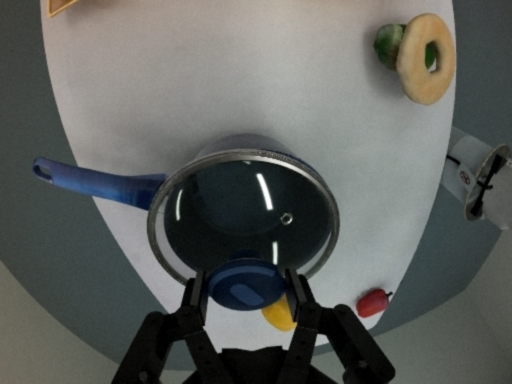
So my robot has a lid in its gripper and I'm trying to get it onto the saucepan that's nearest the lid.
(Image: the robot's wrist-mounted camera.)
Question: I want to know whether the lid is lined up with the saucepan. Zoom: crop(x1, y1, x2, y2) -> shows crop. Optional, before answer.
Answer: crop(120, 20, 430, 330)
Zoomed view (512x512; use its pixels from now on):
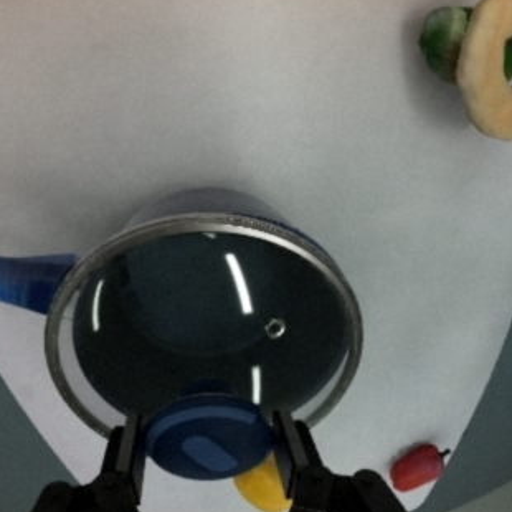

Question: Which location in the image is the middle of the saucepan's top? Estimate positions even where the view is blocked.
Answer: (216, 351)

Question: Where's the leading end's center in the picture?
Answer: (204, 367)

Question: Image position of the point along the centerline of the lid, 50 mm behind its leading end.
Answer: (209, 443)

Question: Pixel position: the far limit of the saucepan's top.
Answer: (225, 436)

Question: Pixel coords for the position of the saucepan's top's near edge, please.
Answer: (203, 212)

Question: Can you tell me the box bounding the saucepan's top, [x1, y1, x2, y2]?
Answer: [72, 211, 354, 437]

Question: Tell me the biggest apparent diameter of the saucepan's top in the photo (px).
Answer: 284 px

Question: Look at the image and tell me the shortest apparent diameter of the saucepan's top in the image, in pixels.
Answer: 223 px

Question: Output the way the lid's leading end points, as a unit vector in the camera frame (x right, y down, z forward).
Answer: [-0.08, -0.50, 0.86]

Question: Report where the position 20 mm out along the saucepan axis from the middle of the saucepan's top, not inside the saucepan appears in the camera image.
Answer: (220, 374)

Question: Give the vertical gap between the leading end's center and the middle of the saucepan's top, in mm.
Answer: 23 mm

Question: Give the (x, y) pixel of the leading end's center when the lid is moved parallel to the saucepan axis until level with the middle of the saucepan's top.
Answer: (202, 340)

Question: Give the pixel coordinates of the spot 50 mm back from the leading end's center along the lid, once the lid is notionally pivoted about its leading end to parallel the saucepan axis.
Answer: (212, 443)

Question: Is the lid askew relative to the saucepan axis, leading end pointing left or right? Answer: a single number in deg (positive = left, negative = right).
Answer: -1

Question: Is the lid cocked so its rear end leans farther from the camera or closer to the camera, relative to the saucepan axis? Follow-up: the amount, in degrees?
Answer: Closer, 1 degree

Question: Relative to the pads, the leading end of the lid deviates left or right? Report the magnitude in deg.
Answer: Left, 1 degree

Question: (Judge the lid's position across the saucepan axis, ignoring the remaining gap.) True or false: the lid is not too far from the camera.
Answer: True

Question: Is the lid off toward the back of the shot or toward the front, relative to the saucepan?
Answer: Toward the front

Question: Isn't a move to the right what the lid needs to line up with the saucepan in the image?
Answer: Yes

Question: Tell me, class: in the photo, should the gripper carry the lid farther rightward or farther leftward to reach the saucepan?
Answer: It should carry it farther rightward.
